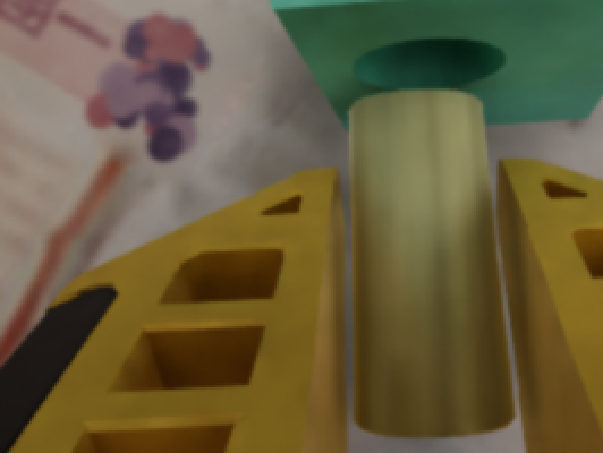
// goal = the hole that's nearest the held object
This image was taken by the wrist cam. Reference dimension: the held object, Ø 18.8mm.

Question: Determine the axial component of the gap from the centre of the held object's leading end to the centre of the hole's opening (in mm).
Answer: 1.8 mm
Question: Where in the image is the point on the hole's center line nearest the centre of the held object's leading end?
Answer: [429, 79]
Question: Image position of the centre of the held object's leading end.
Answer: [415, 104]
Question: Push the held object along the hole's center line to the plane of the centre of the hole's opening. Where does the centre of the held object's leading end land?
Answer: [414, 92]
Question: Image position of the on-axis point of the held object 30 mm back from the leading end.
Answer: [430, 348]
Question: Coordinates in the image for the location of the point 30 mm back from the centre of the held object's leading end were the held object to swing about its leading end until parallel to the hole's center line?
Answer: [433, 349]
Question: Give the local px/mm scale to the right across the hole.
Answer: 7.7
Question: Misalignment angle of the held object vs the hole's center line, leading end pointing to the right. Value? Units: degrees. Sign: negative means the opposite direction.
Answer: +1
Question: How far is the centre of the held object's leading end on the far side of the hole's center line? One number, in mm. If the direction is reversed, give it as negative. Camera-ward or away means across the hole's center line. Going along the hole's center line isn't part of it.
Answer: +11.1
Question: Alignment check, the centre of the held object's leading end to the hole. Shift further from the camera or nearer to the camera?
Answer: nearer
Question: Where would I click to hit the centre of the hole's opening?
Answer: [428, 66]
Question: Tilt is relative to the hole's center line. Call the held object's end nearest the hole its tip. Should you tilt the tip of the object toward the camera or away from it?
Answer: away
